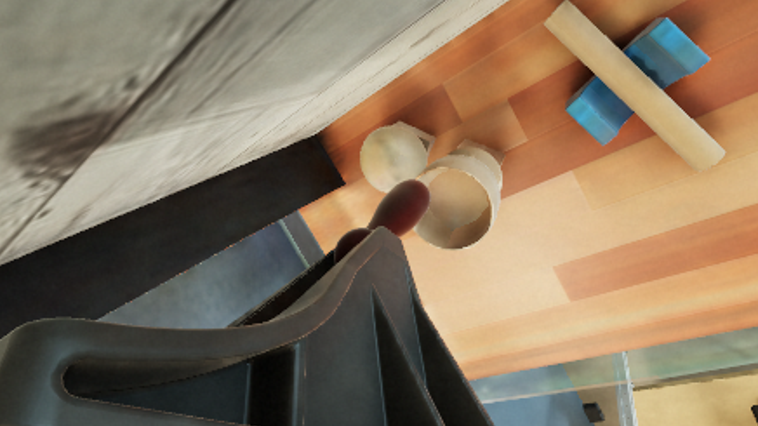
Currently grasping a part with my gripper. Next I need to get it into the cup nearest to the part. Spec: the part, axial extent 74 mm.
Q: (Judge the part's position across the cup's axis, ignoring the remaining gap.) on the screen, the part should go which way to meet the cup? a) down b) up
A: a

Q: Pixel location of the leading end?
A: [413, 196]

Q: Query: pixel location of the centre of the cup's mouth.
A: [447, 210]

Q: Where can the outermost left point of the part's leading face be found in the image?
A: [396, 193]

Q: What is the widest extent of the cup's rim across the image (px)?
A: 86 px

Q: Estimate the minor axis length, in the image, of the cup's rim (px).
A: 78 px

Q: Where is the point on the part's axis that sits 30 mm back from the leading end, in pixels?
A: [392, 219]

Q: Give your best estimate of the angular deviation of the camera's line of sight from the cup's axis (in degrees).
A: 25 degrees

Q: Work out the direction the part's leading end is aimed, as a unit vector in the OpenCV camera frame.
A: [0.37, -0.37, 0.85]

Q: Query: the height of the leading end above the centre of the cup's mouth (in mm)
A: 24.6 mm

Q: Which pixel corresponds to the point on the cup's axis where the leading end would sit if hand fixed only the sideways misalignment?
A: [434, 229]

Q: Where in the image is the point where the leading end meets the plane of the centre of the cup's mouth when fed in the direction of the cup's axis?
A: [428, 180]

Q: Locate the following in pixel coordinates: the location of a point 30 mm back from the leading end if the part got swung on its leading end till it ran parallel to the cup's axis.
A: [391, 220]
